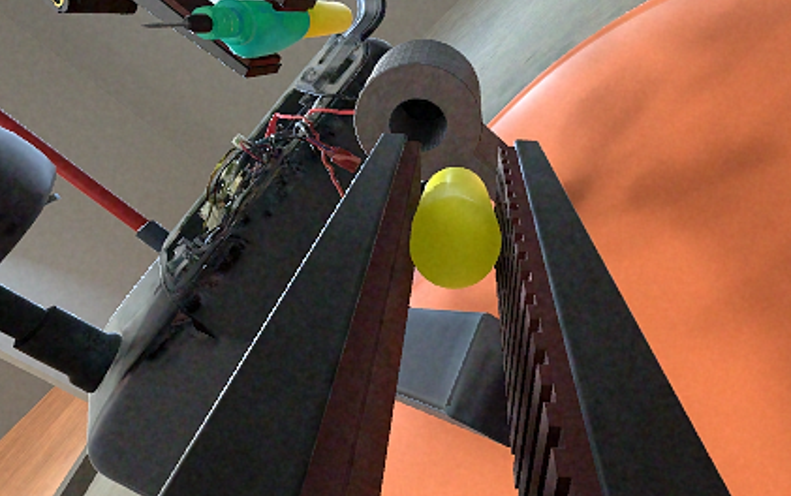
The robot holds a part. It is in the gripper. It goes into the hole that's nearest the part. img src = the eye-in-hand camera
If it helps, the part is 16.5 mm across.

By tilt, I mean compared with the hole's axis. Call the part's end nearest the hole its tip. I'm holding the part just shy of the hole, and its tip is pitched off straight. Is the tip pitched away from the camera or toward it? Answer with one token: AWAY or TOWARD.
AWAY
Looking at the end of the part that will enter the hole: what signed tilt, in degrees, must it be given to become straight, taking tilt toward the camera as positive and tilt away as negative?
23°
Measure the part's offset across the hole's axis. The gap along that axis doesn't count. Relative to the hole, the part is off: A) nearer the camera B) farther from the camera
B
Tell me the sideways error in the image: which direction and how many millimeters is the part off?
Right, 13 mm
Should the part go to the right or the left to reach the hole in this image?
The left
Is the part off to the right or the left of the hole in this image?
The right
